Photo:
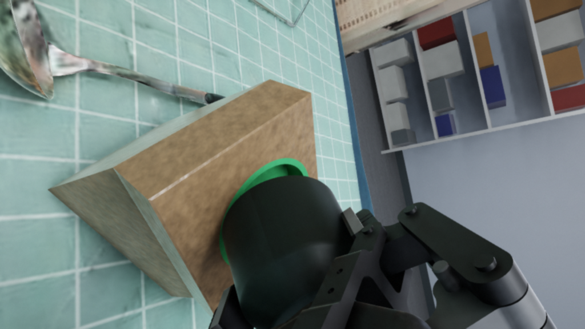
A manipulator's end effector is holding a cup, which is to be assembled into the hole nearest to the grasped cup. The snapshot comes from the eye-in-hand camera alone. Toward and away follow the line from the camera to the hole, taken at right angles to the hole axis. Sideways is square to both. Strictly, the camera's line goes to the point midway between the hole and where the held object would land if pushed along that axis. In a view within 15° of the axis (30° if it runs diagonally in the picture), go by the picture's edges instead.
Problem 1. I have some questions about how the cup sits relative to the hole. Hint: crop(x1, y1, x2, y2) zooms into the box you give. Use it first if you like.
crop(110, 40, 390, 320)
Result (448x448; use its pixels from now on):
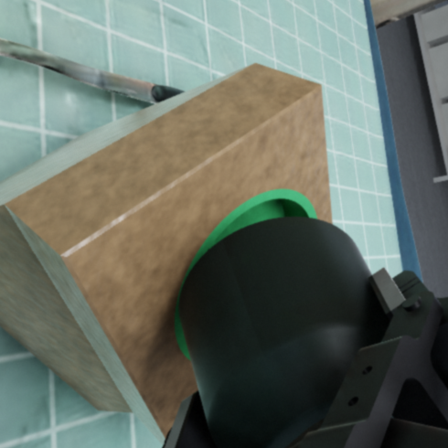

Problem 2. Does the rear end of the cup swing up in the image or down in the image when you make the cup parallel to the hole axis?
Up

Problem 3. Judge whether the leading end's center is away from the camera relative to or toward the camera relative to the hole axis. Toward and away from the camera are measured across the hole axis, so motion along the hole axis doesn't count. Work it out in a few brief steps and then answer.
Leading end at (275, 295), hole at (255, 279)
Gap along the axis ≈ 20.2 mm
Pushed straight in, it lands at (241, 272)
Its miss has a component of 15.9 px toward the camera
Scale that way ≈ 1.3 px/mm
Offset = 15.9 / 1.3 = 12.2 mm
Final answer: Toward

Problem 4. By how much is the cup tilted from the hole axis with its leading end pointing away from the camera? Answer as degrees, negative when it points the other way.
+19

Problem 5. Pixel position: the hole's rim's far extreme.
(290, 303)

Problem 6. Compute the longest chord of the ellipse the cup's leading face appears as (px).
192

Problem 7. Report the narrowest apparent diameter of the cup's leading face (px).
134

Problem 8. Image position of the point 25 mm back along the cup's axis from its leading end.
(293, 342)

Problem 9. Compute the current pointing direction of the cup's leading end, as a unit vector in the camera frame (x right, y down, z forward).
[-0.29, -0.54, 0.79]

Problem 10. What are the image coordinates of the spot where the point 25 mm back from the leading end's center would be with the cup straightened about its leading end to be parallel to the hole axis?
(323, 327)

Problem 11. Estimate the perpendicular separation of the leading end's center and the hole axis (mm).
12.2
